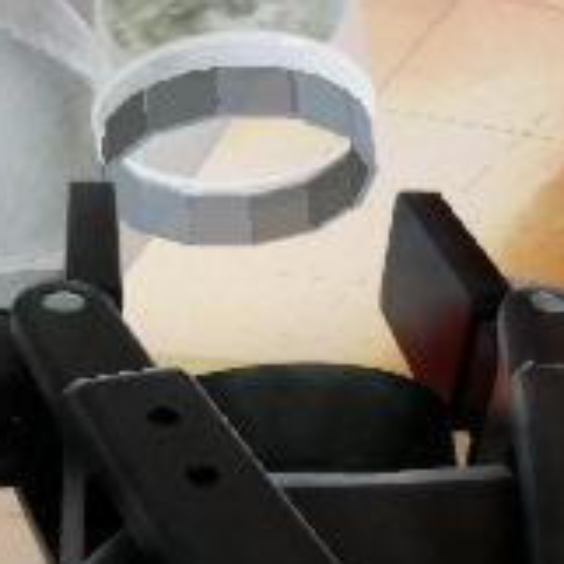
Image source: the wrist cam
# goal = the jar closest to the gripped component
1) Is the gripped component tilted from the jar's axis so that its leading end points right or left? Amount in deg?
1.1° left

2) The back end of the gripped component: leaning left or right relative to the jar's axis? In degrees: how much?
1.1° right

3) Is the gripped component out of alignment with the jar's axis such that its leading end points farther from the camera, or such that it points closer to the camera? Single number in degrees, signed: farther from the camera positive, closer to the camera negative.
+7.3

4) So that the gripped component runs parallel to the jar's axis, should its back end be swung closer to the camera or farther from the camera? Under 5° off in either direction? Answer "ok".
farther

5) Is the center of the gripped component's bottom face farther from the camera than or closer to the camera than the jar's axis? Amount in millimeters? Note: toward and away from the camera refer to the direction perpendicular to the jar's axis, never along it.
4.6 mm closer

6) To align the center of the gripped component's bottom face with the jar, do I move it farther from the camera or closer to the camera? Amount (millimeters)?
4.6 mm farther

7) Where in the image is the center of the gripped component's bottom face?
[270, 444]

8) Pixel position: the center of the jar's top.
[238, 186]

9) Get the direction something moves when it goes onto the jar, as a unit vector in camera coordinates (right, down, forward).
[0.00, -0.85, 0.53]

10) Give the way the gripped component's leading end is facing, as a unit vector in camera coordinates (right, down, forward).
[0.01, -0.77, 0.63]

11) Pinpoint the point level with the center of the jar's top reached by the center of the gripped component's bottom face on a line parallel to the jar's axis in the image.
[252, 171]
